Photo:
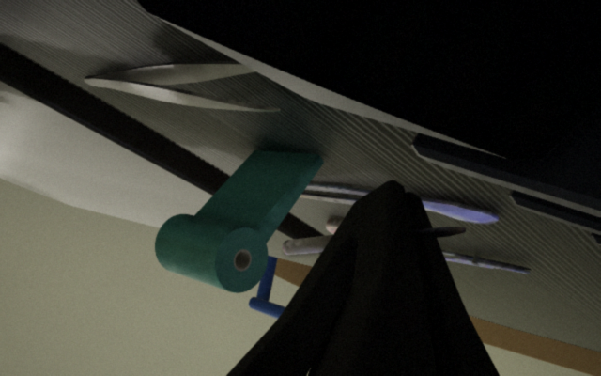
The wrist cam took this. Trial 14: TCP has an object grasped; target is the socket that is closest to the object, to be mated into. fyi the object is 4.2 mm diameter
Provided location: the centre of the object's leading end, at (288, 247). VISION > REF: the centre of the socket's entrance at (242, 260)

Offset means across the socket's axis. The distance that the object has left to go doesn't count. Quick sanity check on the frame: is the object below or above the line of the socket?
Above

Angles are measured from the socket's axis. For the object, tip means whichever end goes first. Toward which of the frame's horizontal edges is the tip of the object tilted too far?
Toward the bottom edge

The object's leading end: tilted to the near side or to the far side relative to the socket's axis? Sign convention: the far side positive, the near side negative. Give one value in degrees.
18
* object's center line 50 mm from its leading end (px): (389, 237)
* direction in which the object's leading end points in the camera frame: [-0.44, 0.13, 0.89]
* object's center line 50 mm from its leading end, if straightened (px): (436, 281)
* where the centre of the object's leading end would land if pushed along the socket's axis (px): (246, 237)
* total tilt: 20°
